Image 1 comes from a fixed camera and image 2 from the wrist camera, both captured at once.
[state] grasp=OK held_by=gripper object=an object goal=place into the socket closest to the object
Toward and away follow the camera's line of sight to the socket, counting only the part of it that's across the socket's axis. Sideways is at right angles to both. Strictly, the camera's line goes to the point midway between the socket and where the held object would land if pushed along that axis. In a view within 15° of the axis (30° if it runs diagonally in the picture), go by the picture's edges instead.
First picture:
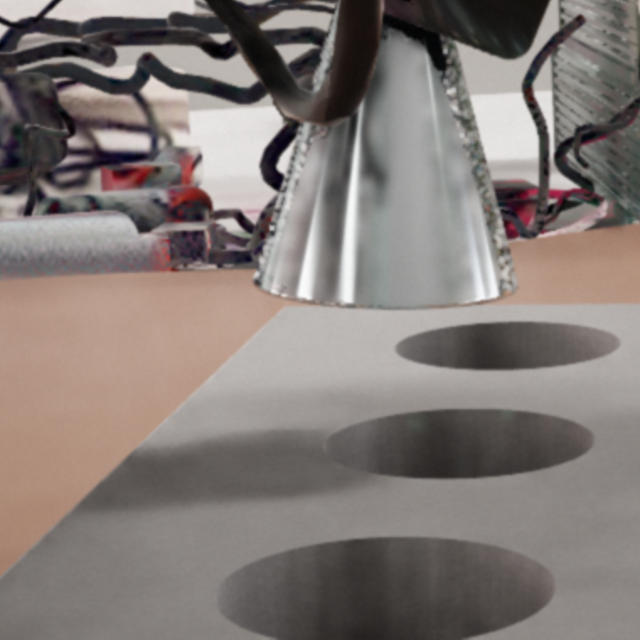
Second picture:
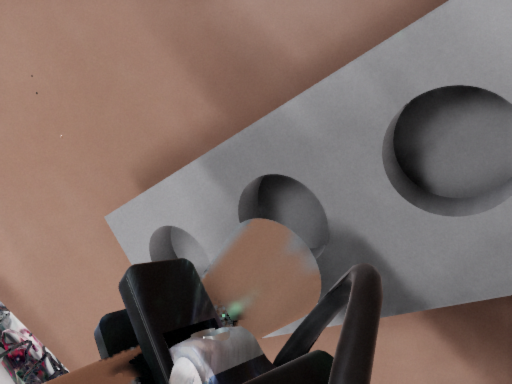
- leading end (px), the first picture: x=385, y=285
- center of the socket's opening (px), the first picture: x=458, y=441
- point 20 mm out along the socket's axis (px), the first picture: x=454, y=325
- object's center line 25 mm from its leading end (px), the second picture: x=233, y=303
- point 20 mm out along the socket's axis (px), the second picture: x=259, y=241
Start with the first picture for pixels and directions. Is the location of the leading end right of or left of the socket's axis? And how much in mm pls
left, 11.2 mm
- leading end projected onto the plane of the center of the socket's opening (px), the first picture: x=392, y=447
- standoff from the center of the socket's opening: 27.7 mm
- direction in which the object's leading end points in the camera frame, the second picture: [0.54, -0.29, 0.79]
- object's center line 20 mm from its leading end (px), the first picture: x=388, y=164
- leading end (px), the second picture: x=270, y=270
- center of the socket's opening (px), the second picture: x=280, y=222
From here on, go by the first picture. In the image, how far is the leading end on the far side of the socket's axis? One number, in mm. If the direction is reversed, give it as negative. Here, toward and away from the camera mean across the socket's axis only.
-2.5
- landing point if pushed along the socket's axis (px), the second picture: x=298, y=239
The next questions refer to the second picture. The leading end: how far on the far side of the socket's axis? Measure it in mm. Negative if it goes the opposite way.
-0.5
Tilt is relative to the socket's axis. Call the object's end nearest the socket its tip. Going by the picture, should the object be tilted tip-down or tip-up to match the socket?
tip-up
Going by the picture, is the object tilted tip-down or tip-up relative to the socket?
tip-down
